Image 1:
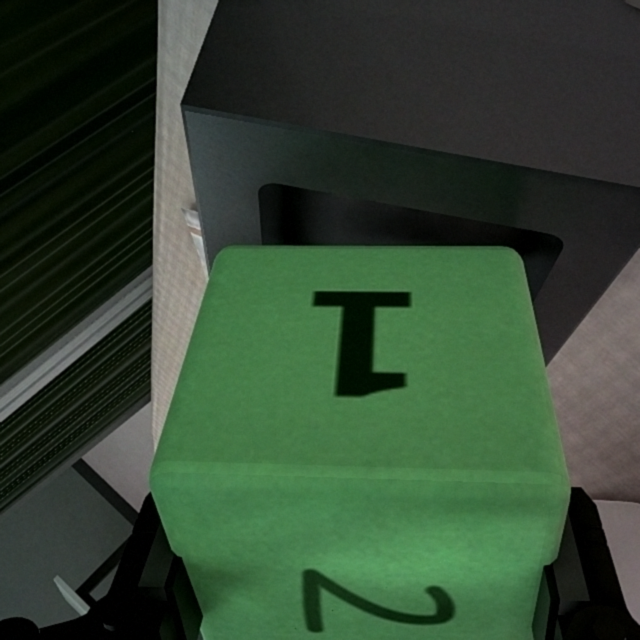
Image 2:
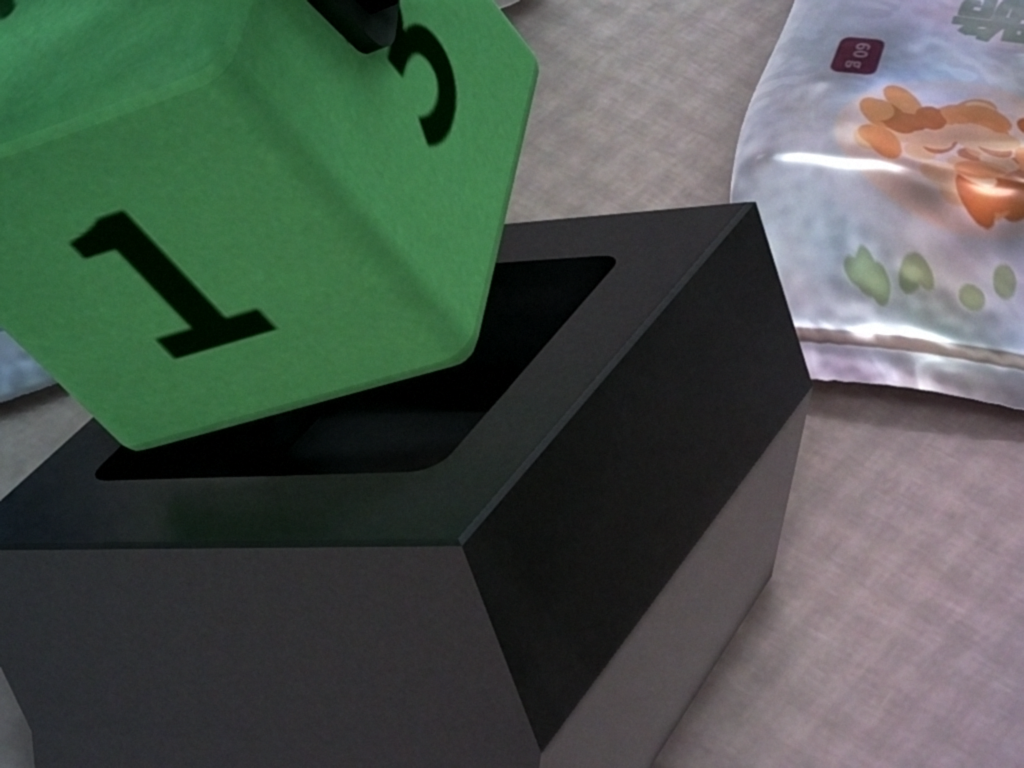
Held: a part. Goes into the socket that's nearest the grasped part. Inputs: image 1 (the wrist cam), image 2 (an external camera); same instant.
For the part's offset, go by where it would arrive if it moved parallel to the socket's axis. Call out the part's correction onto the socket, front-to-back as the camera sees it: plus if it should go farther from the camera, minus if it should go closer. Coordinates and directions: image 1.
-1 mm
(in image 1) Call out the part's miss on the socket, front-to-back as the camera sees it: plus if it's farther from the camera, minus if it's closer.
+1 mm
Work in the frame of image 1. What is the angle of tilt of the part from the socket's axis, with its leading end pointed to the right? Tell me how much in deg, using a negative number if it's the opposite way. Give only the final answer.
-6
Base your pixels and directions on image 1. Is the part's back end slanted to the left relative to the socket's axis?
No
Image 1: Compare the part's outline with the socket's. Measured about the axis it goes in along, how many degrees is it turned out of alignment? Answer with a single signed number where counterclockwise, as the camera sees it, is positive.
+9 degrees
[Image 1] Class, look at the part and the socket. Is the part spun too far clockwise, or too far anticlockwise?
anticlockwise
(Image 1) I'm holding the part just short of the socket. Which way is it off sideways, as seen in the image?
Left.
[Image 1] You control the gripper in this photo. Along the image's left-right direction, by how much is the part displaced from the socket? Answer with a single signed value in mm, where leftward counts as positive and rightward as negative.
+3 mm
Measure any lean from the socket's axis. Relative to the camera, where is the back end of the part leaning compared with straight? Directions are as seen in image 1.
Toward the camera
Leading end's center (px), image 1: [371, 350]
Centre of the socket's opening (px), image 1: [395, 287]
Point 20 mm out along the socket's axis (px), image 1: [384, 351]
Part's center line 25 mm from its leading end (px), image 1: [368, 421]
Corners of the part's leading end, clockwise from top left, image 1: [220, 242], [527, 243], [496, 439], [251, 433]
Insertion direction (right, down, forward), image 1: [0.19, -0.87, 0.46]
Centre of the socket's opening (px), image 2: [358, 364]
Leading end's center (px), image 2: [340, 258]
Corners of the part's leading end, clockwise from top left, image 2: [225, 168], [552, 58], [476, 366], [123, 461]
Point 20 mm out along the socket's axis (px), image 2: [319, 262]
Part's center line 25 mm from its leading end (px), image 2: [254, 161]
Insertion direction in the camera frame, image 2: [0.31, 0.86, 0.40]
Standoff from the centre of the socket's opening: 20 mm
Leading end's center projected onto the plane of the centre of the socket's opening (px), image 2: [378, 358]
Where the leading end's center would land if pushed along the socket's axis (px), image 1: [382, 287]
